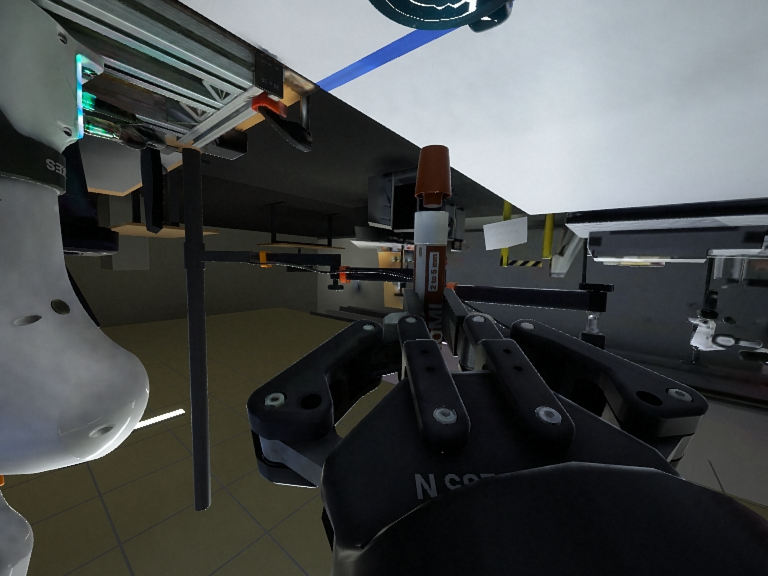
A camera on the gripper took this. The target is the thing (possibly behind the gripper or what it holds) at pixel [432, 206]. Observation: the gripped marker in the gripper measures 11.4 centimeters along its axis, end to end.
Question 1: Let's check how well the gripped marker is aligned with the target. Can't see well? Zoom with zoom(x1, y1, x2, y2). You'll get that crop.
zoom(390, 180, 490, 280)
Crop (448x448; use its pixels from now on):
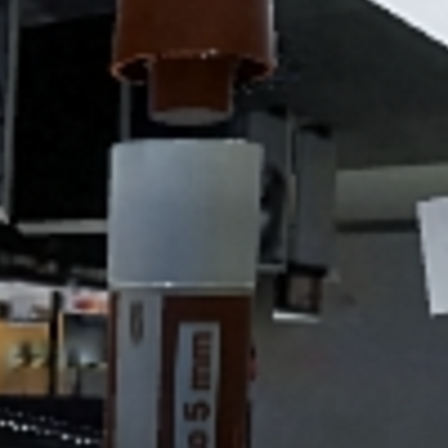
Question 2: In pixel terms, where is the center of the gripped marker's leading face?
[186, 144]
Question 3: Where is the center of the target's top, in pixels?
[190, 117]
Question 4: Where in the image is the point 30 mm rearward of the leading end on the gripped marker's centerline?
[176, 395]
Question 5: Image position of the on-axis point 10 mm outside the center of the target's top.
[187, 204]
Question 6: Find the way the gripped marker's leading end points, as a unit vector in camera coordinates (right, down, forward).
[0.01, -0.98, -0.18]
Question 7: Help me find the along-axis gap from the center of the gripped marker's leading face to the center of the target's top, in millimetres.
2 mm
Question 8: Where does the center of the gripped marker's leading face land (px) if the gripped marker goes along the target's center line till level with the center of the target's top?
[187, 124]
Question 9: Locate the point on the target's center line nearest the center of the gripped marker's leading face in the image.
[189, 137]
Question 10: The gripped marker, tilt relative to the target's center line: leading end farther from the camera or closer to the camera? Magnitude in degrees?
closer, 6°
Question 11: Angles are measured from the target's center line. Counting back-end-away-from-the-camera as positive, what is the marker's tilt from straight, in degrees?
6 degrees
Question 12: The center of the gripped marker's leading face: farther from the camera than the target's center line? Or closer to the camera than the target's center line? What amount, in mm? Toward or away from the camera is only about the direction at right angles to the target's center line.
Unclear from this view: somewhere between 3 mm farther and 14 mm farther. A closer look or another angle would help.
